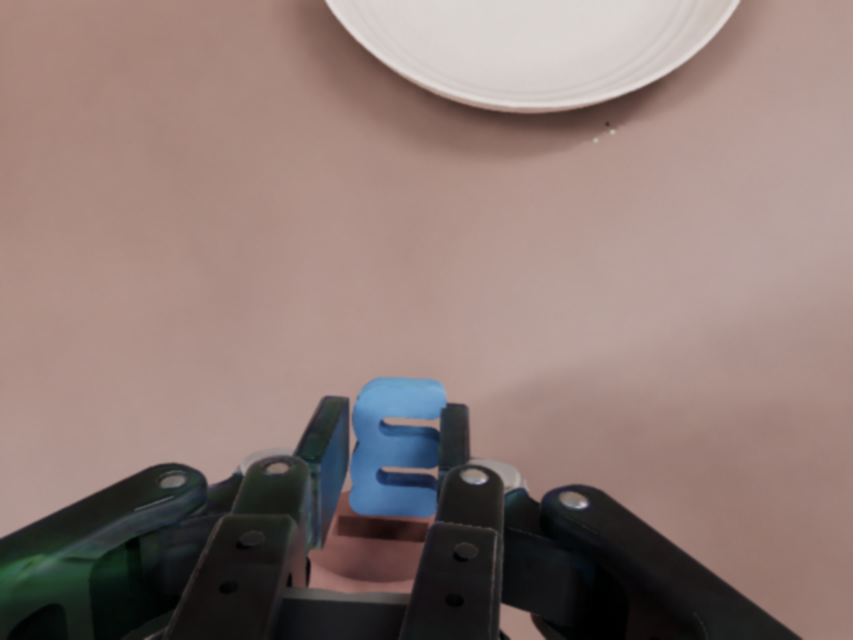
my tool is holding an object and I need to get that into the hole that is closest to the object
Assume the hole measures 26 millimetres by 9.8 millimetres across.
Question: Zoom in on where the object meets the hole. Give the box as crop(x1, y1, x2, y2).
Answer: crop(260, 310, 550, 600)
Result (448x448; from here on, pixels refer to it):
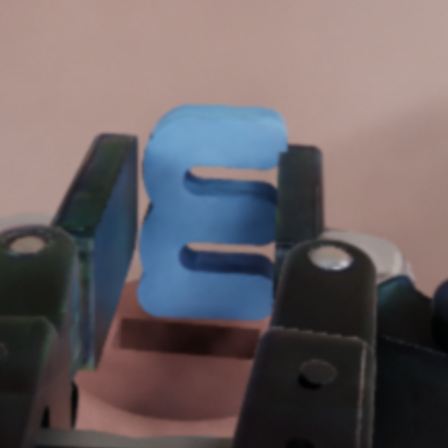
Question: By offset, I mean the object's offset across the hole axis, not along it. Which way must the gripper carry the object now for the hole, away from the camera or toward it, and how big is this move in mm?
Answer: Away from the camera, 1.6 mm.
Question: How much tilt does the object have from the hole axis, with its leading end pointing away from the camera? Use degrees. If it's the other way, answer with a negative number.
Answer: -1
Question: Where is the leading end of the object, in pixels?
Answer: (205, 308)
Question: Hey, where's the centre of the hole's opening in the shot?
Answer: (187, 338)
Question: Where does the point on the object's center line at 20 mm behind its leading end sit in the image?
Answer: (212, 203)
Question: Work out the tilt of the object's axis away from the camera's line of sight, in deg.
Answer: 61
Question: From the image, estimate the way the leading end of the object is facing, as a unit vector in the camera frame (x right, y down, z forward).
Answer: [-0.07, 0.98, 0.21]
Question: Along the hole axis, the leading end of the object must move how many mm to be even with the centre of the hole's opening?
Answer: 7.0 mm
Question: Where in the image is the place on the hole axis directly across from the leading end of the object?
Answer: (189, 303)
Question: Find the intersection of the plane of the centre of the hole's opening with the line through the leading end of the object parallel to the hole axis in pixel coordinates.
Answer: (203, 344)
